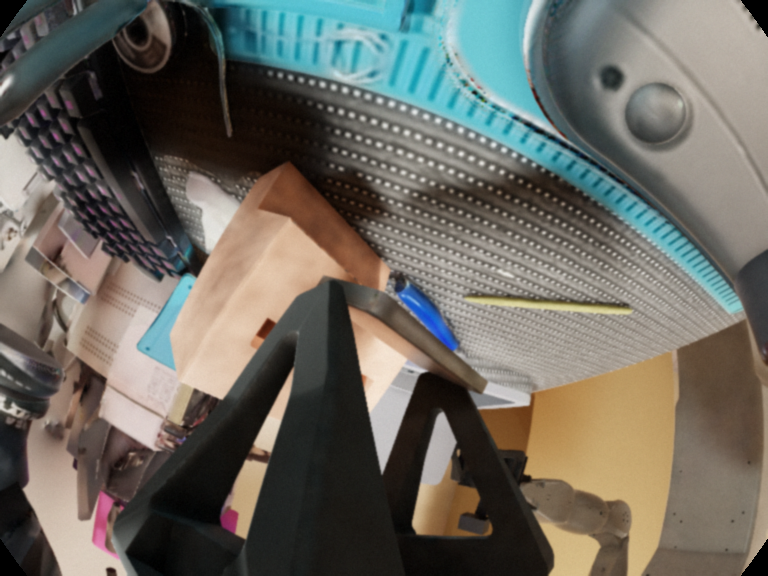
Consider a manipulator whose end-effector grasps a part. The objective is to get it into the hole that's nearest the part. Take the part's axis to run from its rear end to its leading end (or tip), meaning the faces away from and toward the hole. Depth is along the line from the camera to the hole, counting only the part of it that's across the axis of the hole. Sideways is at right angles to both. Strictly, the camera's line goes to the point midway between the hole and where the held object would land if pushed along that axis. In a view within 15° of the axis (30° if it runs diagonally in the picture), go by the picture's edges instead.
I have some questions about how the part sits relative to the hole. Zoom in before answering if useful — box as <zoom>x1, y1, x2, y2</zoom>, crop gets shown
<zoom>170, 90, 520, 440</zoom>
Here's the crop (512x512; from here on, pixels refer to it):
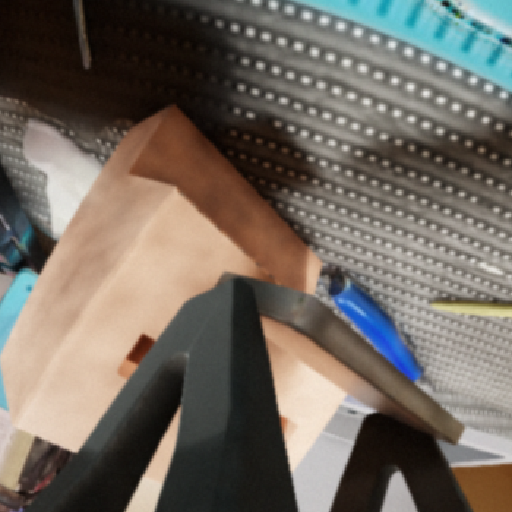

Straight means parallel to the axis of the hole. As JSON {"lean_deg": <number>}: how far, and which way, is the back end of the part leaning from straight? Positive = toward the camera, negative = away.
{"lean_deg": 6.7}

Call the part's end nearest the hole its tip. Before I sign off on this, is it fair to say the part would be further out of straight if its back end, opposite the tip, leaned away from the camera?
No

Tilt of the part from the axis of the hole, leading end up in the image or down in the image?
down

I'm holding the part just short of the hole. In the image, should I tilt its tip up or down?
Up

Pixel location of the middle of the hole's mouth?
[221, 405]

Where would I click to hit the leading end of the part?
[301, 350]

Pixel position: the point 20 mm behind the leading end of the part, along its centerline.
[367, 377]

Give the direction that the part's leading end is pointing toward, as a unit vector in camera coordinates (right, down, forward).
[-0.63, -0.15, 0.76]

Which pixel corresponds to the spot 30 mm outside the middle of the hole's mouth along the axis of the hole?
[293, 471]

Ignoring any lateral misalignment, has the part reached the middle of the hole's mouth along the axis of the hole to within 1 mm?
no

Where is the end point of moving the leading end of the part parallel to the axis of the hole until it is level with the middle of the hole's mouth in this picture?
[256, 322]
